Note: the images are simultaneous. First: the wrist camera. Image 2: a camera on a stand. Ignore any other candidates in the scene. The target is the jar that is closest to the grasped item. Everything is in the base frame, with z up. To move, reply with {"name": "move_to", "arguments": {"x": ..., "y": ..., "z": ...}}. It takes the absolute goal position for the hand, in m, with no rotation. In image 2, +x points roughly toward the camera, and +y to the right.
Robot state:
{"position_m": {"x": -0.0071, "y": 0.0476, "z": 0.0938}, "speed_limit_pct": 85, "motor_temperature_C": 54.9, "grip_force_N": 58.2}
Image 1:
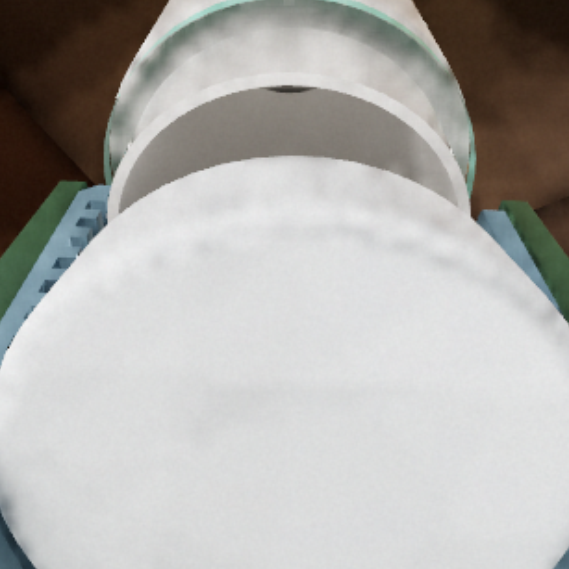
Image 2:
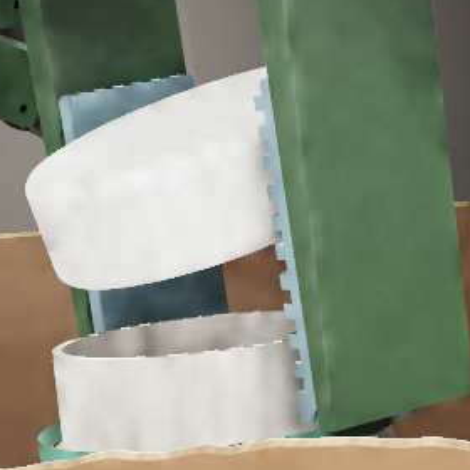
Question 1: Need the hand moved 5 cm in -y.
{"name": "move_to", "arguments": {"x": -0.0071, "y": -0.0024, "z": 0.0938}}
